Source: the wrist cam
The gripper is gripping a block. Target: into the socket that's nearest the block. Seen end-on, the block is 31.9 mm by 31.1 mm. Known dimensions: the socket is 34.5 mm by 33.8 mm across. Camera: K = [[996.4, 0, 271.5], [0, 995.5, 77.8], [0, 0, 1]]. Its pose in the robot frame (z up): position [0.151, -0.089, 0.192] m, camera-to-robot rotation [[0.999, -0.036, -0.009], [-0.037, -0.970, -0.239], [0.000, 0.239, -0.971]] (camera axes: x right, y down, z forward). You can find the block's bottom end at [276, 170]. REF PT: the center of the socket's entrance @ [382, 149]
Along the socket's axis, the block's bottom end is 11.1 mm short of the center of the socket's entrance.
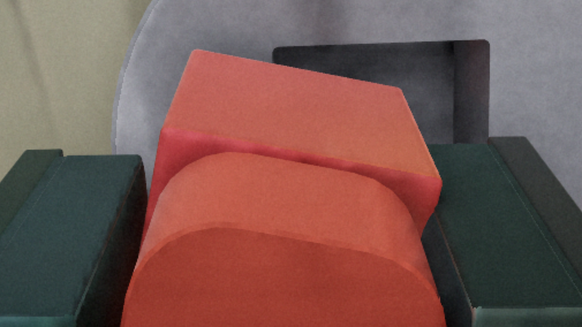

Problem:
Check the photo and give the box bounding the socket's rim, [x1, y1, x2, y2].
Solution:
[271, 39, 490, 253]
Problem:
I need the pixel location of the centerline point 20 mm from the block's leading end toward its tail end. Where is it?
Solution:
[276, 222]
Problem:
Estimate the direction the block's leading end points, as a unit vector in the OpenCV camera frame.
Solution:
[0.01, -0.24, 0.97]
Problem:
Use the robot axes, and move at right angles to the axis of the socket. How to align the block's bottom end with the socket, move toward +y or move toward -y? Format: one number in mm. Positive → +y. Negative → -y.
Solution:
-0.9
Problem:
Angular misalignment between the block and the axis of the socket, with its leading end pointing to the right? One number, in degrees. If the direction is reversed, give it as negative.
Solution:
1
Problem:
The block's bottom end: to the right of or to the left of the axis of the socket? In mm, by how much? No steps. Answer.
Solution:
16.4 mm left
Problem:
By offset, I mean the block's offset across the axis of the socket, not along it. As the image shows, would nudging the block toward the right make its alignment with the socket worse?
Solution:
No
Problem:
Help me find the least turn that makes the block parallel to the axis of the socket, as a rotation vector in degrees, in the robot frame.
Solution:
[0, 1, 0]
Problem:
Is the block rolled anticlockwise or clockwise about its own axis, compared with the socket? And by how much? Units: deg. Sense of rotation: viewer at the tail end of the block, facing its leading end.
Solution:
13 degrees clockwise
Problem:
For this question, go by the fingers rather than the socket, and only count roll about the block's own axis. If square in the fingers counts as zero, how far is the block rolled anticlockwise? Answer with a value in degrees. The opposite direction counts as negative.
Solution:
-12
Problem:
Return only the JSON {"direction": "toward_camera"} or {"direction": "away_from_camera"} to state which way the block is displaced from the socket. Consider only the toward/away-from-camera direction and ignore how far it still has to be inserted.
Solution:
{"direction": "toward_camera"}
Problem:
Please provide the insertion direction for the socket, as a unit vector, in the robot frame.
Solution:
[0.00, 0.00, -1.00]
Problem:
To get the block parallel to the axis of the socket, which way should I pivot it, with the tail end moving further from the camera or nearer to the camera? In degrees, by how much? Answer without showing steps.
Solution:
0 degrees
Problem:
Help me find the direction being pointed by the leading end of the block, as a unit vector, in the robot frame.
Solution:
[0.01, 0.00, -1.00]
